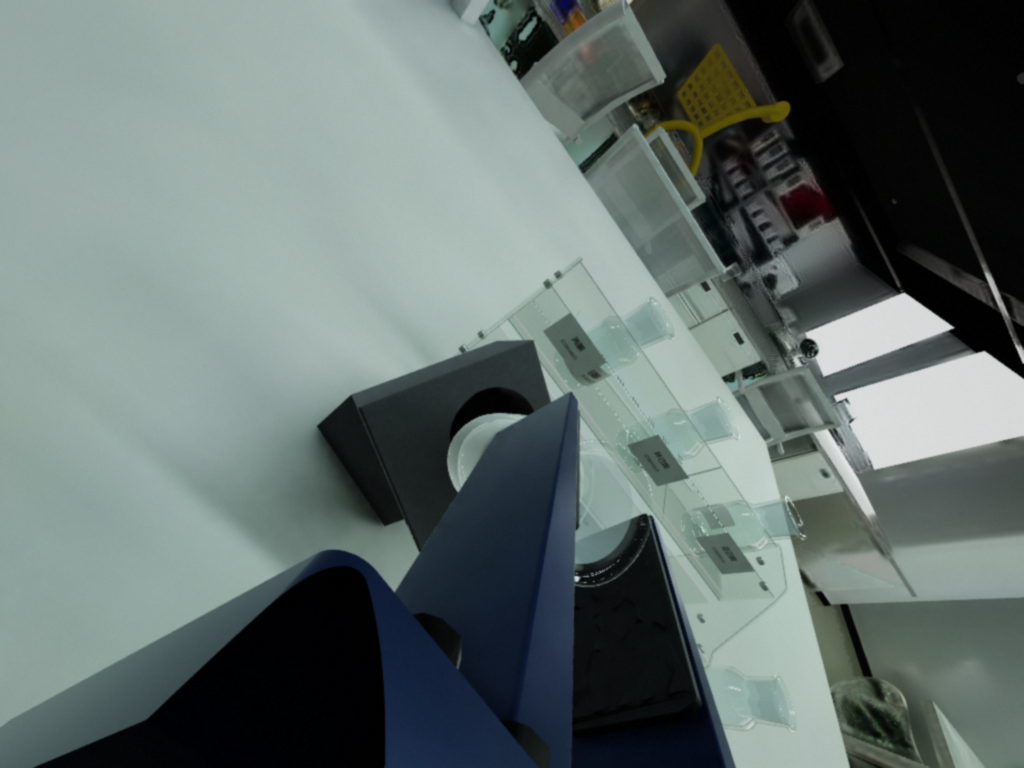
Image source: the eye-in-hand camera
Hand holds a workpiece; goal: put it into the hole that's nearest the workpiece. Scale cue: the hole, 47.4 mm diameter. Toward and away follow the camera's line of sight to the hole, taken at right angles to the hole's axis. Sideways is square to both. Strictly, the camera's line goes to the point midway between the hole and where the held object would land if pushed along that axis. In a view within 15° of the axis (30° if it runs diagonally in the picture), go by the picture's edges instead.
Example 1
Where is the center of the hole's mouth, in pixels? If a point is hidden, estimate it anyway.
[496, 435]

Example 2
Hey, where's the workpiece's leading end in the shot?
[492, 459]

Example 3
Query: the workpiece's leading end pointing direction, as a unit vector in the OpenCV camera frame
[-0.33, 0.05, 0.94]

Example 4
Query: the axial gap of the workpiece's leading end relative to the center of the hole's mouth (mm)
5.7 mm

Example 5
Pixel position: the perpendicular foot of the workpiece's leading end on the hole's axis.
[501, 438]

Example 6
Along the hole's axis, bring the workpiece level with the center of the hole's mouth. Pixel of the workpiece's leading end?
[488, 456]

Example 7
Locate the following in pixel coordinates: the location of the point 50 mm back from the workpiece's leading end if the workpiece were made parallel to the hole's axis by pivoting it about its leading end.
[550, 498]

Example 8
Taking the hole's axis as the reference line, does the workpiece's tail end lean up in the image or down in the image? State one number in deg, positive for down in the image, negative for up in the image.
-3

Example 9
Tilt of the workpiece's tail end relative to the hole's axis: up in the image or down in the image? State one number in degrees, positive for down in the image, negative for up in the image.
-3

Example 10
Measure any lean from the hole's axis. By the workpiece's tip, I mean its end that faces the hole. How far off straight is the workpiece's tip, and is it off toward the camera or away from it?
11°, away from the camera

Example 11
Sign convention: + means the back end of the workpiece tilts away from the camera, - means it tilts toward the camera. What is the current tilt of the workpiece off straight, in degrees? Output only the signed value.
-11

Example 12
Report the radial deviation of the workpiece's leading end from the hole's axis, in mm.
10.8 mm
